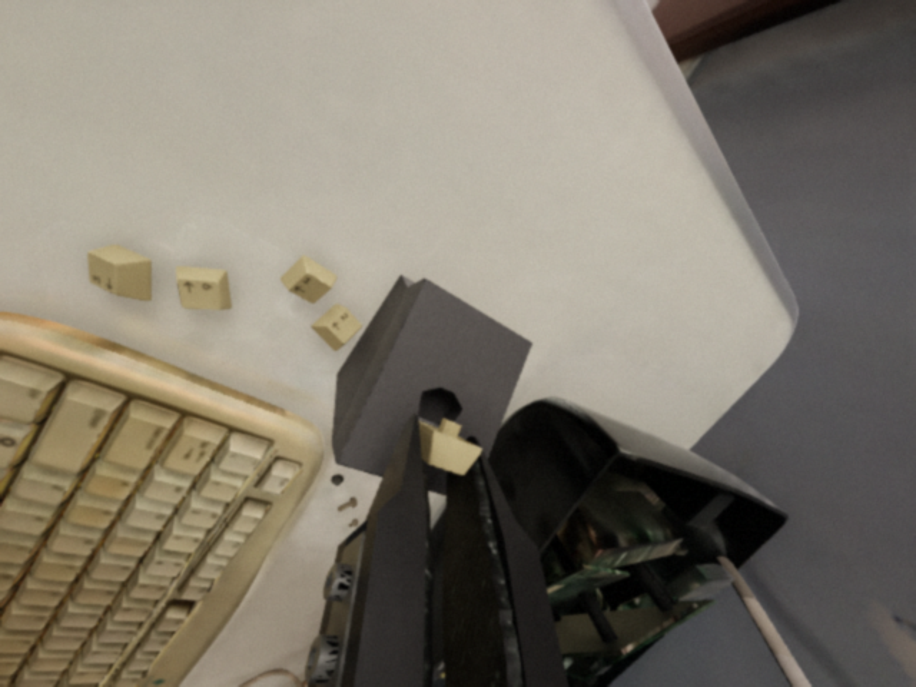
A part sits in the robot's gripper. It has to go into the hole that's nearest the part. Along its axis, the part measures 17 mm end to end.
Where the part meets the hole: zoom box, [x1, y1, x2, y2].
[330, 360, 480, 510]
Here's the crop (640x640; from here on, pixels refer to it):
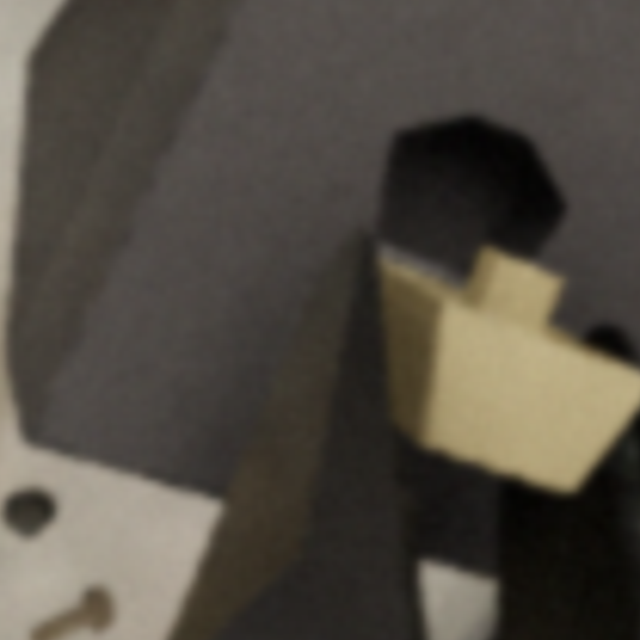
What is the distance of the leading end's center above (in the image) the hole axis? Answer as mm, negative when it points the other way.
-5.6
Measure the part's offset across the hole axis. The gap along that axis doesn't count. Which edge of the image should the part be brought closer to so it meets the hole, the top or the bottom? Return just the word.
top
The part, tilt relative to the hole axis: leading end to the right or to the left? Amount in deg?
Left, 1 degree
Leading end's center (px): (444, 318)
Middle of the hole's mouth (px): (470, 201)
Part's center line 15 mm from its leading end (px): (528, 374)
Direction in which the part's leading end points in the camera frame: [-0.44, 0.01, 0.90]
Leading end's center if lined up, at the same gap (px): (537, 235)
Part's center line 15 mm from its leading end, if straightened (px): (525, 379)
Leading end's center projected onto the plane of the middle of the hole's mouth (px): (386, 274)
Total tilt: 1 degree
